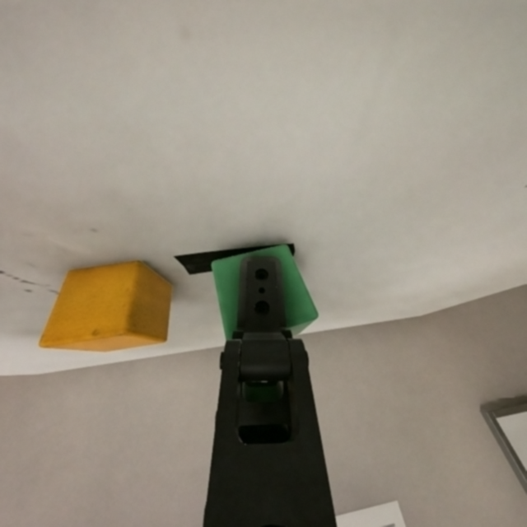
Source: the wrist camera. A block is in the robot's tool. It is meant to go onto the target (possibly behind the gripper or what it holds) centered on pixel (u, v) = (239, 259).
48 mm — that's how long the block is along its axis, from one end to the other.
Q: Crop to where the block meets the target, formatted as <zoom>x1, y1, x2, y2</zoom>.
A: <zoom>110, 90, 400, 380</zoom>
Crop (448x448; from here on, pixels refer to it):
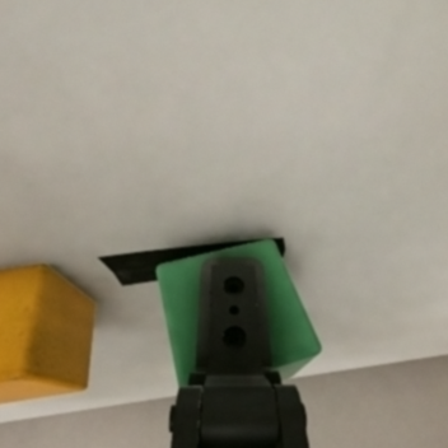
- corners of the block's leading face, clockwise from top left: (154, 263), (273, 235), (260, 287), (174, 310)
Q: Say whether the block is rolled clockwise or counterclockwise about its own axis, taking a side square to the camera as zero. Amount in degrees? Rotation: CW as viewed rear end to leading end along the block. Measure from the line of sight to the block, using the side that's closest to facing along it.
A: clockwise, 7°
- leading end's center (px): (217, 277)
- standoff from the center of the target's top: 12.6 mm
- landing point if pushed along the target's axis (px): (214, 254)
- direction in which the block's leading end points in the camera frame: [-0.29, -0.83, 0.47]
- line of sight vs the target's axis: 59°
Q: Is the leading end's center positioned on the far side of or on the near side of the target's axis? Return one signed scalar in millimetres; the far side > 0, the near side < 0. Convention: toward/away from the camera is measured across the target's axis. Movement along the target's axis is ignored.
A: -5.9
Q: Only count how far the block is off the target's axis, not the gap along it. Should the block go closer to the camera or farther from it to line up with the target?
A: Farther
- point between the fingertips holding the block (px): (230, 303)
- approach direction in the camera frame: [-0.14, -0.87, 0.48]
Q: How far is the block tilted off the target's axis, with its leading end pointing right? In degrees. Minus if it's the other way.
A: -9
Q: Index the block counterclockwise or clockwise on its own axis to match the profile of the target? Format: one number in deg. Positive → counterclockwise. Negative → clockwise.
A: 1
